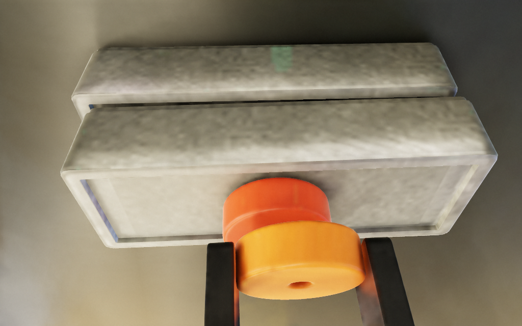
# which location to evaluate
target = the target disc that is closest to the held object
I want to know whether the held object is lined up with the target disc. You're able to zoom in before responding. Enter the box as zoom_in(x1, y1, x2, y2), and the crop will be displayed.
zoom_in(170, 46, 450, 326)
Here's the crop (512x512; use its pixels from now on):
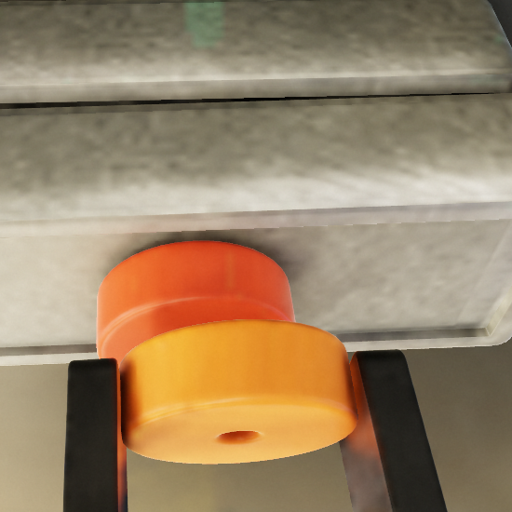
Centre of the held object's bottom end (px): (231, 360)
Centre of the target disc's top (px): (197, 352)
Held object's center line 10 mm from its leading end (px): (238, 427)
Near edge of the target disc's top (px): (191, 299)
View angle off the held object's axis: 71°
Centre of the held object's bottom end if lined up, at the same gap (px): (200, 397)
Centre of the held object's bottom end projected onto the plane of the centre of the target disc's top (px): (227, 314)

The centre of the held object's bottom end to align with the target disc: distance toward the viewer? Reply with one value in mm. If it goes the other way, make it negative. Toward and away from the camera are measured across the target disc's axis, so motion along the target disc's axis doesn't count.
-12

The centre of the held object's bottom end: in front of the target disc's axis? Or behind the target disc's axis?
In front

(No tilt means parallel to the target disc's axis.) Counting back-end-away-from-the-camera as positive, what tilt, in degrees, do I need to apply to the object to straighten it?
-8 degrees
